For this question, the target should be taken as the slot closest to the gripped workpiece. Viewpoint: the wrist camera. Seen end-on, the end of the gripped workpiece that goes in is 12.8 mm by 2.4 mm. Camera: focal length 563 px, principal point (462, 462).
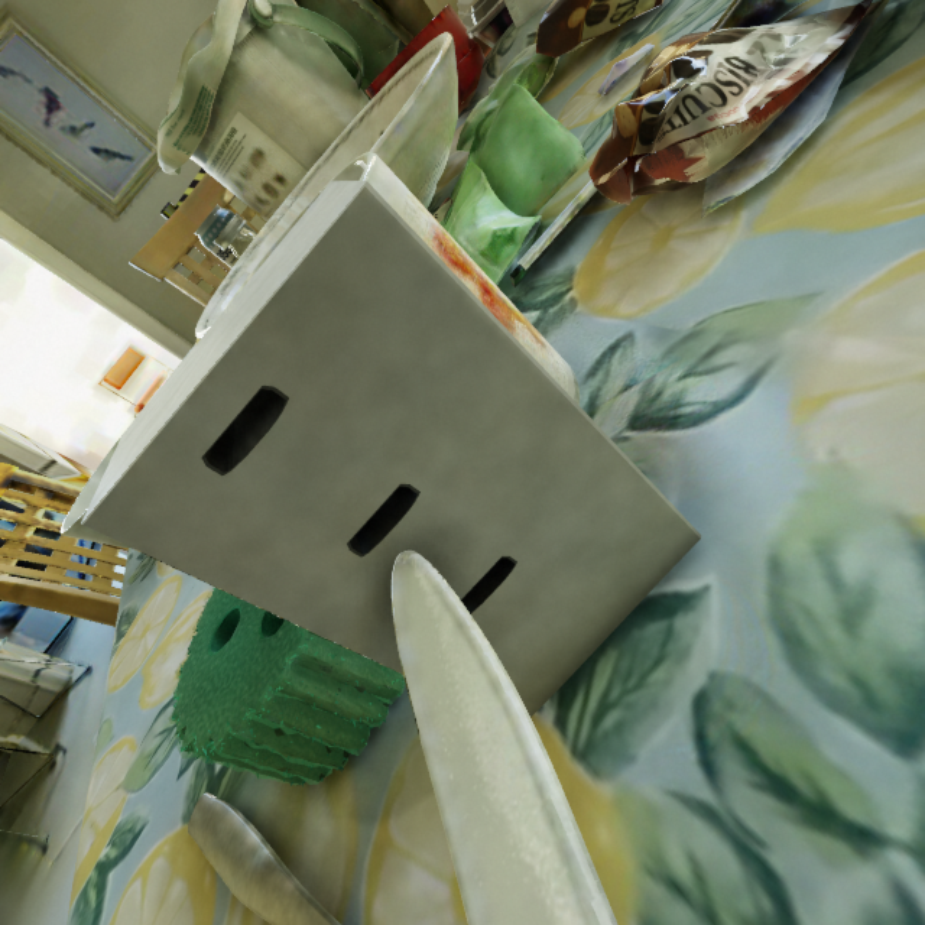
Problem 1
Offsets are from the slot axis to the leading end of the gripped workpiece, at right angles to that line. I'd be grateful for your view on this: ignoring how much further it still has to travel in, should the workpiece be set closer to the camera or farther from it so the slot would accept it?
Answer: closer

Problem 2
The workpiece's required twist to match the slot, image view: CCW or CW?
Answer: CCW
